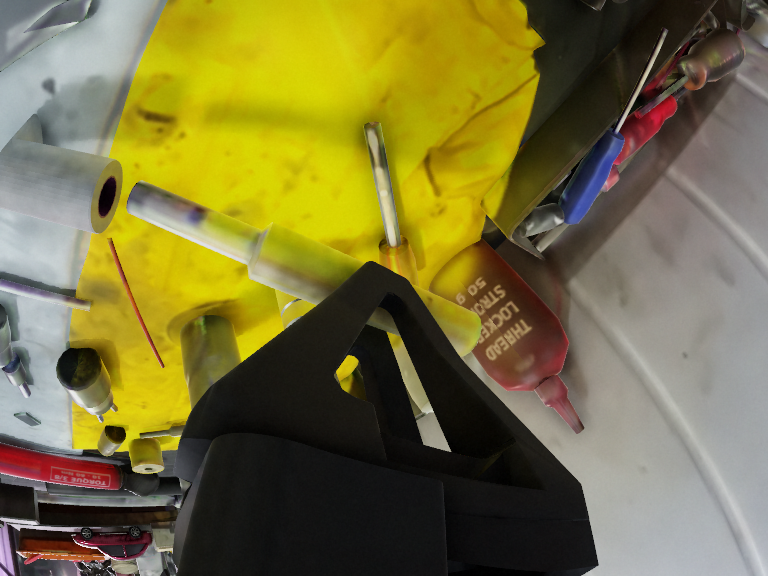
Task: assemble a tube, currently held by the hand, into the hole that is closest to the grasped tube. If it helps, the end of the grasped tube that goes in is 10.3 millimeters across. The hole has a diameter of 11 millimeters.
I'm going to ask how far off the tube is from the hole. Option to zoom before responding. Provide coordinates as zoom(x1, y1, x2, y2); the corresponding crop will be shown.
zoom(40, 80, 270, 310)
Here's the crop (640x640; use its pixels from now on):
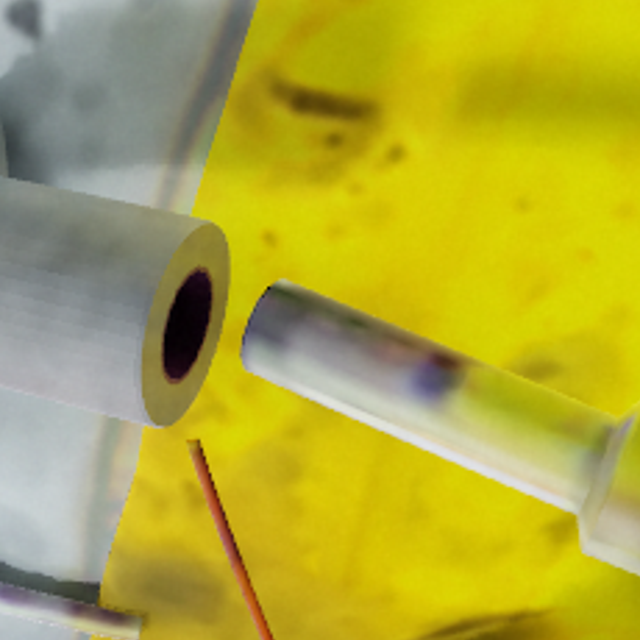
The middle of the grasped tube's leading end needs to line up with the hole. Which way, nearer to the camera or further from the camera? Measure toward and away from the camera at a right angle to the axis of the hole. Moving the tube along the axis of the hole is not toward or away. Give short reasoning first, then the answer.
Leading end at [261, 322], hole at [187, 325]
Gap along the axis ≈ 7.4 mm
Pushed straight in, it lands at [200, 307]
Its miss has a component of 8.1 px further from the camera
Scale that way ≈ 3.52 px/mm
Offset = 8.1 / 3.52 = 2.3 mm
Answer: Nearer
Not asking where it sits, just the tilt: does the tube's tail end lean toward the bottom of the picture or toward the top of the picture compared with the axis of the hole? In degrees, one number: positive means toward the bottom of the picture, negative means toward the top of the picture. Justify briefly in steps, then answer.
Leading end at [261, 322]
30 mm back along its center line: [515, 431]
If it were straight, that would be at [529, 390]
The difference has a component of 43.4 px toward the bottom of the picture
At about 10.01 px/mm, that's 43.4 / 10.01 = 4.3 mm
Its tail end leans asin(4.3 / 30) = 8° that way, so its leading end points toward the top of the picture
Answer: 8
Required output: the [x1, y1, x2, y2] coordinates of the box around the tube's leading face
[237, 276, 284, 368]
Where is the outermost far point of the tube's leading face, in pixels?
[275, 326]
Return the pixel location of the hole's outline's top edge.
[202, 270]
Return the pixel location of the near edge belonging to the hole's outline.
[167, 321]
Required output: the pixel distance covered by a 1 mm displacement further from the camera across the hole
3.6
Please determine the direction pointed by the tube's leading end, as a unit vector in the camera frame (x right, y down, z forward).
[-0.84, -0.36, -0.40]
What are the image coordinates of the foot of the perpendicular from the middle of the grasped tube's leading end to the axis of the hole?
[249, 340]
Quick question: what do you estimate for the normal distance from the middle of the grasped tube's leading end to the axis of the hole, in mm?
3.1
